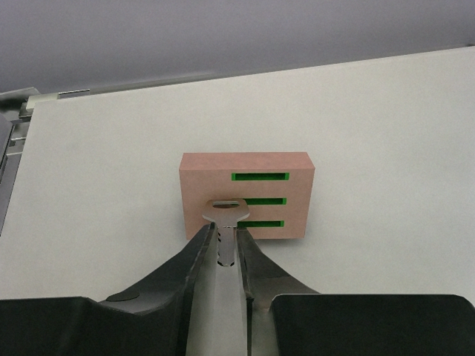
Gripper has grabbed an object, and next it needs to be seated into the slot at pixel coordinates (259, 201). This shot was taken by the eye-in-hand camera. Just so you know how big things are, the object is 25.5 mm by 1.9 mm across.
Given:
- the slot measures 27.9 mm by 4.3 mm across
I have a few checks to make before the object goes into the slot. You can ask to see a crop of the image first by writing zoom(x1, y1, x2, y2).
zoom(100, 110, 310, 320)
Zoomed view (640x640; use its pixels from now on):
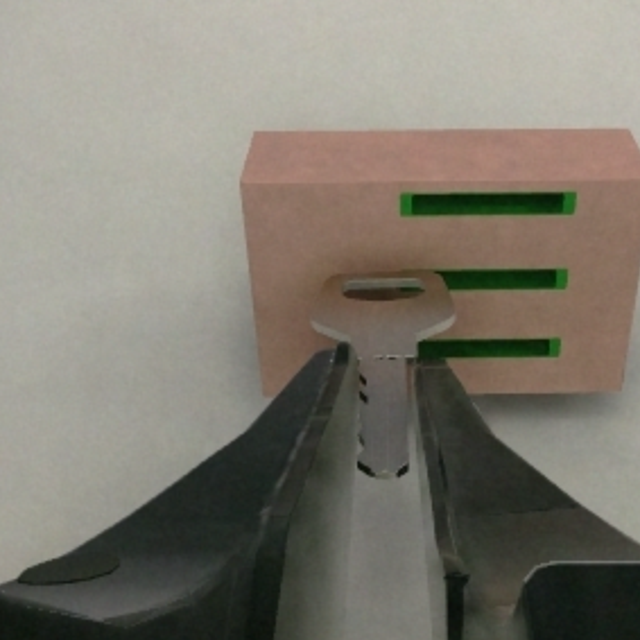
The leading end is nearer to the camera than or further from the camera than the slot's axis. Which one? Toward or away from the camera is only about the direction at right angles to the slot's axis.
nearer
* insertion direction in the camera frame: [-0.03, -0.50, 0.86]
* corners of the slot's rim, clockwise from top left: (411, 271), (557, 269), (555, 288), (411, 289)
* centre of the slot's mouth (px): (484, 279)
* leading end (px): (383, 275)
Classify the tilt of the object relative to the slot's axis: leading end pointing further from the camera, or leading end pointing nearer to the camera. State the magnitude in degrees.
further, 1°
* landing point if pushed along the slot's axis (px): (383, 266)
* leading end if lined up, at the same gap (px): (485, 288)
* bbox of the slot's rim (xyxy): [411, 269, 557, 289]
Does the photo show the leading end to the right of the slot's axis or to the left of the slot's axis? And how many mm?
left, 18.9 mm
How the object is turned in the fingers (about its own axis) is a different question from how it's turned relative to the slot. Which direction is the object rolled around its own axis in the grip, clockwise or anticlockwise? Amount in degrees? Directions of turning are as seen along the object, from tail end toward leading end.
clockwise, 1°
